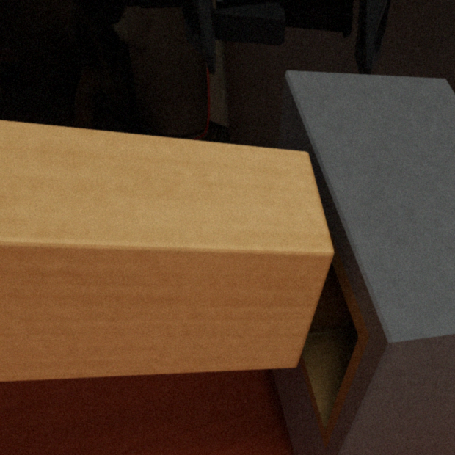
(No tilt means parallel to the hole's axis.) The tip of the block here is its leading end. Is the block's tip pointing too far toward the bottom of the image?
Yes
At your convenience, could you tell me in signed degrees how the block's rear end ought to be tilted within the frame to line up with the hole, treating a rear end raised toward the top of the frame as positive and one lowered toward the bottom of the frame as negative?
-6°
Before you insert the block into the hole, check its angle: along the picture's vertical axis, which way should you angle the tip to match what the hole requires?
Up
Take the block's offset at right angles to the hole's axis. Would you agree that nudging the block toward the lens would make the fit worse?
Yes
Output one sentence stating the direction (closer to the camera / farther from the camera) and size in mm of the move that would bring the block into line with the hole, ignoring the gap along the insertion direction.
Move it 9.0 mm farther from the camera.
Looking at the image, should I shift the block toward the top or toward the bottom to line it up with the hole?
Shift it toward the bottom of the image.
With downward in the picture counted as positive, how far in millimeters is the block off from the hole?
-15.3 mm
